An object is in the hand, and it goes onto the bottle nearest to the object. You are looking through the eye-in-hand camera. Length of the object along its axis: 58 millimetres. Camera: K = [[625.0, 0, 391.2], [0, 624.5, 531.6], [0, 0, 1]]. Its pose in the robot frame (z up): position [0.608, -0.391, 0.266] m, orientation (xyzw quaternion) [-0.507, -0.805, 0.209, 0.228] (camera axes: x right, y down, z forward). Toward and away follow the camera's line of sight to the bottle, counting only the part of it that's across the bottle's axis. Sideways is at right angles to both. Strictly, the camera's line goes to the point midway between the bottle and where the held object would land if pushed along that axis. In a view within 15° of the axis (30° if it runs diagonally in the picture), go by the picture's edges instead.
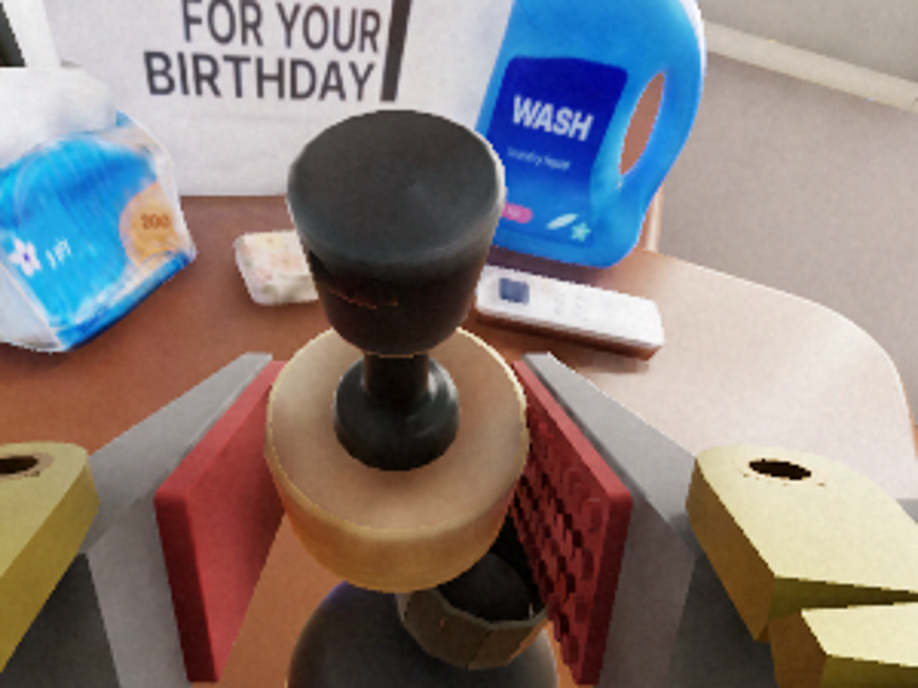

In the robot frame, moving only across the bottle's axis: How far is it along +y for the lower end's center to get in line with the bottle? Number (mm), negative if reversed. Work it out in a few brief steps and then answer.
Move right ≈ 20.2 mm, along [-0.05, 1.00, 0.00]
Move to the far side ≈ 5.9 mm, along [-1.00, -0.05, 0.00]
y: 20.2 × 1.0 + 5.9 × -0.05 = 19.9 mm
Final answer: +19.9
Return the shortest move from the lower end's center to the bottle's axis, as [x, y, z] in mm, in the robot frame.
[-6.8, 19.9, 0.0]
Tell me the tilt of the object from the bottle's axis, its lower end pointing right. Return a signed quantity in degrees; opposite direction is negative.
+5
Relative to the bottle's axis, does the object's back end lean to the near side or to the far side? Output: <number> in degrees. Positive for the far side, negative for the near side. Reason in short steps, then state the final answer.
Lower end at (396, 490)
50 mm back along its center line: (395, 249)
If it were straight, that would be at (473, 193)
The difference has a component of 64.1 px to the near side
At about 5.35 px/mm, that's 64.1 / 5.35 = 12.0 mm
Its back end leans asin(12.0 / 50) = 14° that way, so its lower end points to the far side
Final answer: -14
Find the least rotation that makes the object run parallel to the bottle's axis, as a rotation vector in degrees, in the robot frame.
[-4, -14, 0]
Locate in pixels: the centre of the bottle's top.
(491, 555)
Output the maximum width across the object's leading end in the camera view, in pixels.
220 px
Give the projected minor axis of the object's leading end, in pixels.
195 px
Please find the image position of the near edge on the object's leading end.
(355, 588)
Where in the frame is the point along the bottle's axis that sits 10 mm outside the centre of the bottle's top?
(507, 525)
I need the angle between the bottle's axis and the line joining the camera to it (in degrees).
37 degrees
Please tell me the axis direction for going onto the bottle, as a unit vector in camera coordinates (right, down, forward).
[-0.16, 0.57, 0.81]
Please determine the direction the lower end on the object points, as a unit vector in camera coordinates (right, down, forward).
[0.01, 0.40, 0.92]
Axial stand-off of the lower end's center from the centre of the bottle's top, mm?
15.1 mm
